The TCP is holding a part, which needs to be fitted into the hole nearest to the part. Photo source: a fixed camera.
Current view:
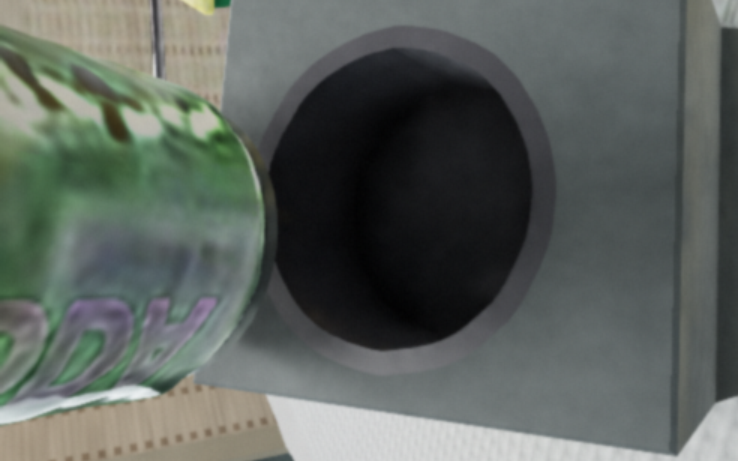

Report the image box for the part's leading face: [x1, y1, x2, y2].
[63, 103, 277, 379]
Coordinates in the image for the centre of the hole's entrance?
(387, 195)
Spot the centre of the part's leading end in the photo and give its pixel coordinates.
(164, 238)
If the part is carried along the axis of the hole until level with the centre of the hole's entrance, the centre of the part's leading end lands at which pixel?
(231, 242)
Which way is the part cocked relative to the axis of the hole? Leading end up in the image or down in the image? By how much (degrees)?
1 degree down
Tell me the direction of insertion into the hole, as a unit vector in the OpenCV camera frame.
[0.39, 0.14, 0.91]
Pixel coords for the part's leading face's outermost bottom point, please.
(141, 378)
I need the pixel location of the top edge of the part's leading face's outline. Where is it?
(186, 104)
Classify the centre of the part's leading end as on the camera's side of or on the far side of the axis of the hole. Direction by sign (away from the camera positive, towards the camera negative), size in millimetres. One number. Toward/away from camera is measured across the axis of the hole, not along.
36.3
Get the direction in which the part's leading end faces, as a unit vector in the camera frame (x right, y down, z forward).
[0.37, 0.15, 0.92]
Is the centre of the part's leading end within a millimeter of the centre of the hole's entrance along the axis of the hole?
No
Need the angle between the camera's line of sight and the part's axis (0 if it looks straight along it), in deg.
45
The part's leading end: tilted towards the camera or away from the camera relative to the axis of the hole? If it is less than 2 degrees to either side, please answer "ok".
ok
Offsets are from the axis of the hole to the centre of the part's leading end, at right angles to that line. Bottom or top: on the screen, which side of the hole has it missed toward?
bottom
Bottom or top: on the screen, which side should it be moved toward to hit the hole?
top
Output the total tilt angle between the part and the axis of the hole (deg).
1
